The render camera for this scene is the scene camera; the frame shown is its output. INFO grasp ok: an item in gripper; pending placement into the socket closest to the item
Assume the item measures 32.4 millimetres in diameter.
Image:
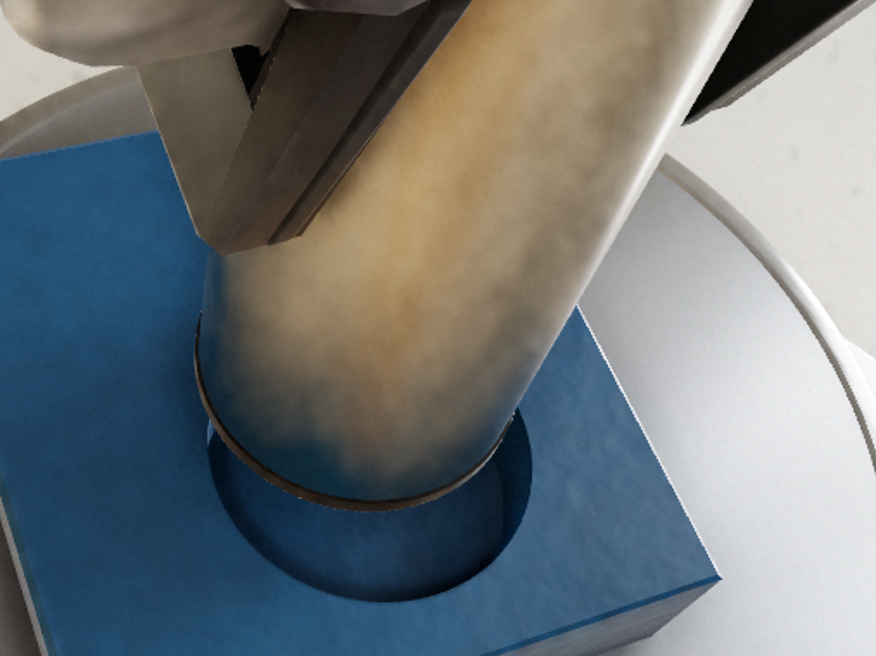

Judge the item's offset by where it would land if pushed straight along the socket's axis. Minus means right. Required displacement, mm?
-4 mm

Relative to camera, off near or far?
Far

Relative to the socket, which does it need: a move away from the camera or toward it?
toward

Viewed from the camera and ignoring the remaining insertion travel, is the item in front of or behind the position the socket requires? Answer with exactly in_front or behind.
behind
